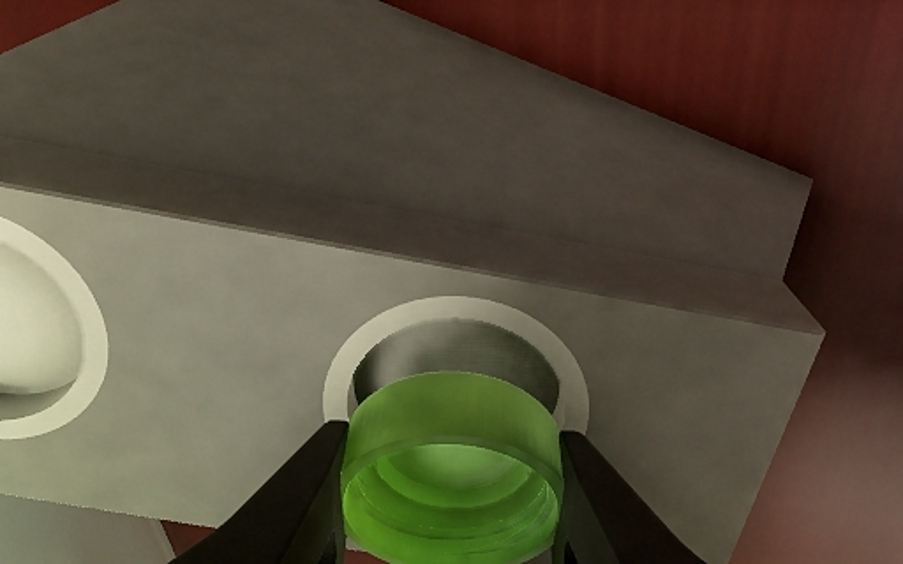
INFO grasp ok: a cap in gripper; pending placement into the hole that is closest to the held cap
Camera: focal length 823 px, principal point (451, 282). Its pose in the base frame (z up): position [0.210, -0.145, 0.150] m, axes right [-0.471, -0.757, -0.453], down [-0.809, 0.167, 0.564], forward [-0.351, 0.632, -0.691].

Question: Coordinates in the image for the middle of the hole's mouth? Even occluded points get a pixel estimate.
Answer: (455, 411)
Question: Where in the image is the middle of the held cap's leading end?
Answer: (453, 438)
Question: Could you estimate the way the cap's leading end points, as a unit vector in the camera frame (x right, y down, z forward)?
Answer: [0.02, -0.62, 0.78]
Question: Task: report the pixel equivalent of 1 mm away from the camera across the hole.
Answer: 5.7
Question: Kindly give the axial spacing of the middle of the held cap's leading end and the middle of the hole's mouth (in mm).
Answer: 4 mm
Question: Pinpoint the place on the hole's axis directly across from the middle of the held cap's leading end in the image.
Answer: (455, 428)
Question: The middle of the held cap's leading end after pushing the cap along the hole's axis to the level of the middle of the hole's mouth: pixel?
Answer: (454, 421)
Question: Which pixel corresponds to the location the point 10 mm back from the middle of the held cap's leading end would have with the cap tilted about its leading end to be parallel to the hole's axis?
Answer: (452, 482)
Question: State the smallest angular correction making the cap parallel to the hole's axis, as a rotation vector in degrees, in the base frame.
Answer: [7, 11, 6]
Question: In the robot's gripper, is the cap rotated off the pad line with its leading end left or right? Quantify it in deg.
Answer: 0°
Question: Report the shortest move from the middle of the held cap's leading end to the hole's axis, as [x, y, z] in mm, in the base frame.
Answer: [1.4, -0.9, -0.5]
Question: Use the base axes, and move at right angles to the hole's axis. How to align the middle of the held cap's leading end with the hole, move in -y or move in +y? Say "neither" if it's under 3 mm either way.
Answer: neither
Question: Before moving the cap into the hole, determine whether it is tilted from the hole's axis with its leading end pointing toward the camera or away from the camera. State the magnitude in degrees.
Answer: toward, 15°
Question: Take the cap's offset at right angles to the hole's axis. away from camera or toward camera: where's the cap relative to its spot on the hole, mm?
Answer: away from camera, 2 mm
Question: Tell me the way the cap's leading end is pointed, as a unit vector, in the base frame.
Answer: [0.22, 0.37, -0.90]
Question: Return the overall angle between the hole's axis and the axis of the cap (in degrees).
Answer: 15°
